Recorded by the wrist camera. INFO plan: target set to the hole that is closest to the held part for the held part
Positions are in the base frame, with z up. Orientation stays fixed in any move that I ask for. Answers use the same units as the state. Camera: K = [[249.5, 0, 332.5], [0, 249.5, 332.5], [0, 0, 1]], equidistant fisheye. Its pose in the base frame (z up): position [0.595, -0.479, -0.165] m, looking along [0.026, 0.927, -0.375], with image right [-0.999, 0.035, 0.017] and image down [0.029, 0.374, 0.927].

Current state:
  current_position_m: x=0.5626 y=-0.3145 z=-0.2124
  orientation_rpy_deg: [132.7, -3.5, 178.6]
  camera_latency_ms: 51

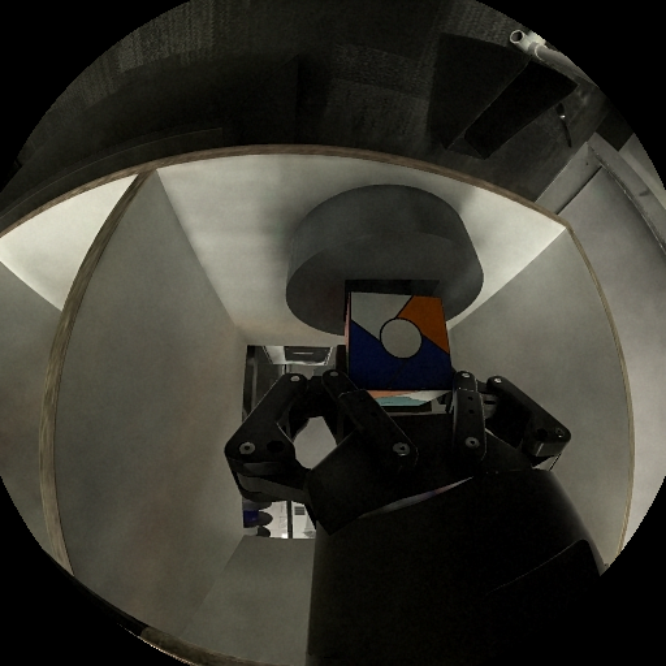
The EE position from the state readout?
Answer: x=0.5626 y=-0.3145 z=-0.2124
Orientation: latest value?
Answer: [132.7, -3.5, 178.6]
